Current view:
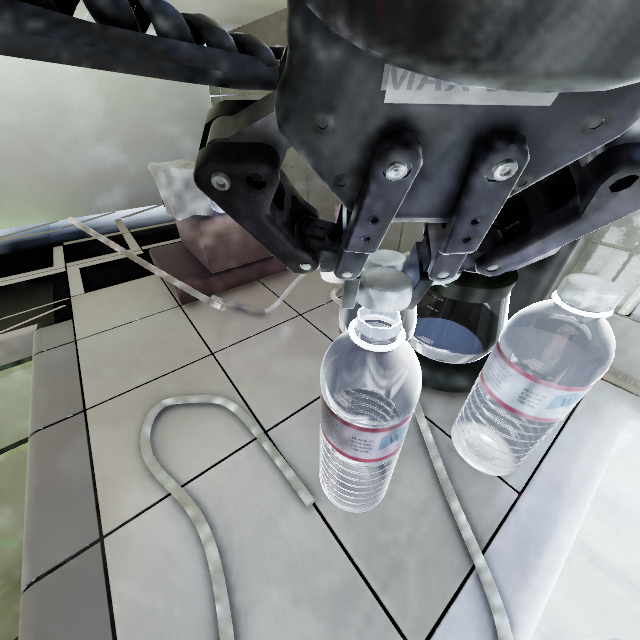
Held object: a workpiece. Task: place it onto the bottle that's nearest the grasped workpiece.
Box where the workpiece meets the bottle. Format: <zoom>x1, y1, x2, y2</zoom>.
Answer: <zoom>320, 240, 420, 340</zoom>
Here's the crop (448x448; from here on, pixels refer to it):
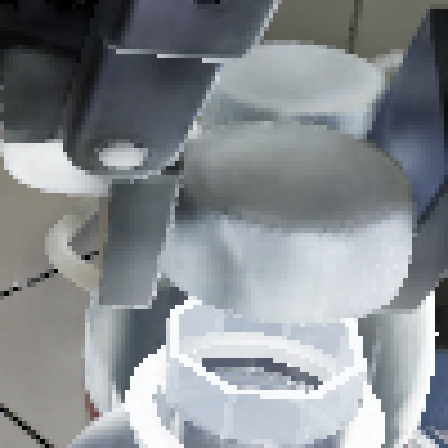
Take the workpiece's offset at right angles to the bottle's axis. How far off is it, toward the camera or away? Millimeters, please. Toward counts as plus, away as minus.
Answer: -7 mm
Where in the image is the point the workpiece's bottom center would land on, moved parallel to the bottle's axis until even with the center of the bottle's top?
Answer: x=269, y=304
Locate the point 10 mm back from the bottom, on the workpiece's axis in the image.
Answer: x=288, y=182
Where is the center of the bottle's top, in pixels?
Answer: x=265, y=337
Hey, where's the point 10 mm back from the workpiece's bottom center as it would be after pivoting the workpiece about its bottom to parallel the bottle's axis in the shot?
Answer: x=288, y=183
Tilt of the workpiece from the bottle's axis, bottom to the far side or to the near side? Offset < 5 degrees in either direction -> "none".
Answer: none
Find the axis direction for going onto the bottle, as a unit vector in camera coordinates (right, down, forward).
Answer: [0.00, 0.79, 0.61]
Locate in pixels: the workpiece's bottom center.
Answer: x=277, y=256
